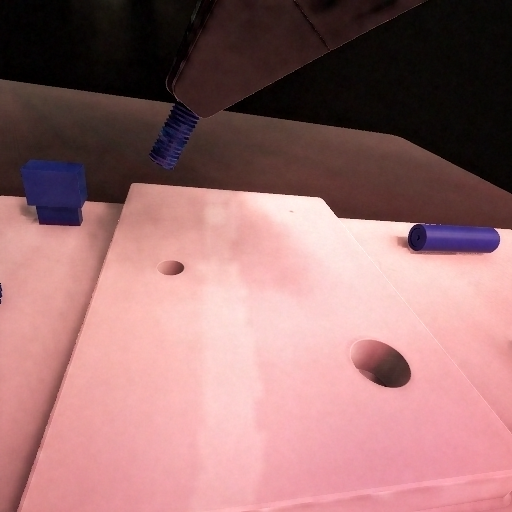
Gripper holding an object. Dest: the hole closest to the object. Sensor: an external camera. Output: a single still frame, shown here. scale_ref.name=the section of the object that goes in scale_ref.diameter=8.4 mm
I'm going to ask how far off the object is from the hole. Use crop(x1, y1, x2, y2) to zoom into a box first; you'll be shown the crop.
crop(80, 50, 330, 300)
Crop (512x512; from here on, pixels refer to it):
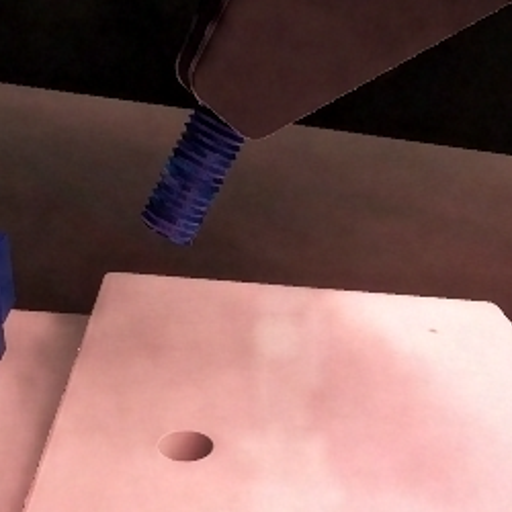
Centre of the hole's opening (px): [185, 444]
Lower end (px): [165, 230]
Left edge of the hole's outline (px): [158, 444]
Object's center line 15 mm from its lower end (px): [210, 137]
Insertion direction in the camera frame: [-0.15, 0.83, 0.53]
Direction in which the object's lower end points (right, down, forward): [-0.52, 0.78, 0.35]
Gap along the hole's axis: 35.1 mm
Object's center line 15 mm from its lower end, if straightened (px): [166, 123]
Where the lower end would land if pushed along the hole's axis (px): [164, 426]

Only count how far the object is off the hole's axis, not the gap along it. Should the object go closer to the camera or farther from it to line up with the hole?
Closer

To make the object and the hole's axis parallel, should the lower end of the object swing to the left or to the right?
Right
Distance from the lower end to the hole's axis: 6.5 mm
